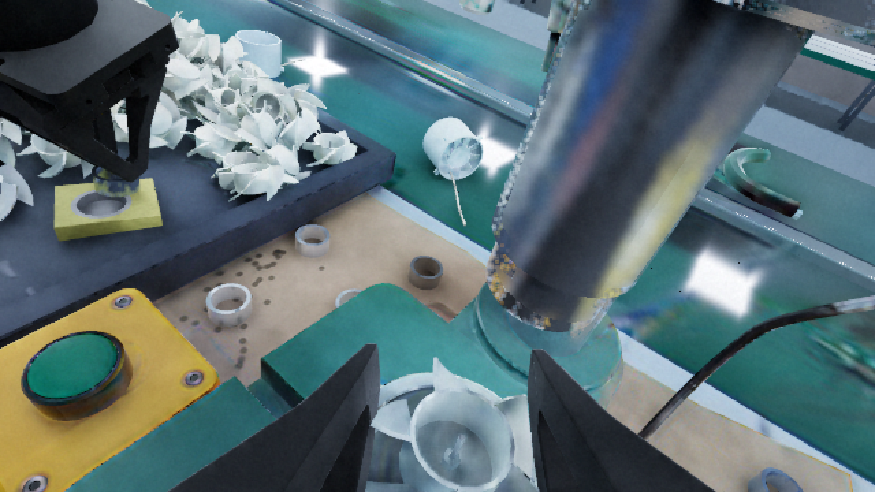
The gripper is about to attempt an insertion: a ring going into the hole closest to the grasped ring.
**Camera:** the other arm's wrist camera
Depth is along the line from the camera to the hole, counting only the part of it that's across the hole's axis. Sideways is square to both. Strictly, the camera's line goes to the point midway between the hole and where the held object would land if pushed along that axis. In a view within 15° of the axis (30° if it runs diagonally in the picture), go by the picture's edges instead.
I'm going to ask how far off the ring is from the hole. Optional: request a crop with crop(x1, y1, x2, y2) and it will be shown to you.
crop(40, 120, 200, 280)
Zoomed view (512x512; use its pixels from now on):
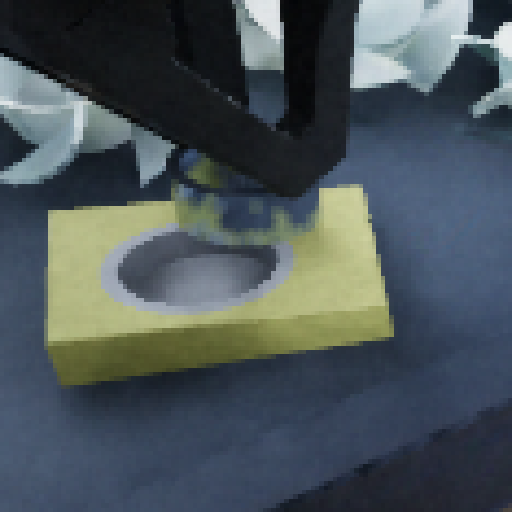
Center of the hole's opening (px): [199, 264]
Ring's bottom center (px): [250, 212]
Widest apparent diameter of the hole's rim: 162 px
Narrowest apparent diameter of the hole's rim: 76 px
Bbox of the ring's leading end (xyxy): [175, 180, 322, 246]
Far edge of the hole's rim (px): [190, 228]
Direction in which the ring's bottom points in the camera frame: [-0.27, 0.77, 0.58]
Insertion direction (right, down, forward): [-0.22, 0.75, 0.62]
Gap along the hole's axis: 6.1 mm
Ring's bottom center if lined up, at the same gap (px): [191, 238]
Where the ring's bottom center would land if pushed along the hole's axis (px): [257, 238]
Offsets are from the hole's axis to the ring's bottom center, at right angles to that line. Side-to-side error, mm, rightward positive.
10.2 mm
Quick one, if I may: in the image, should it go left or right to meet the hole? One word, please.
left
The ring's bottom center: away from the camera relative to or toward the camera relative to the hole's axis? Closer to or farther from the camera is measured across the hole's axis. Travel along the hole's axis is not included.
Away
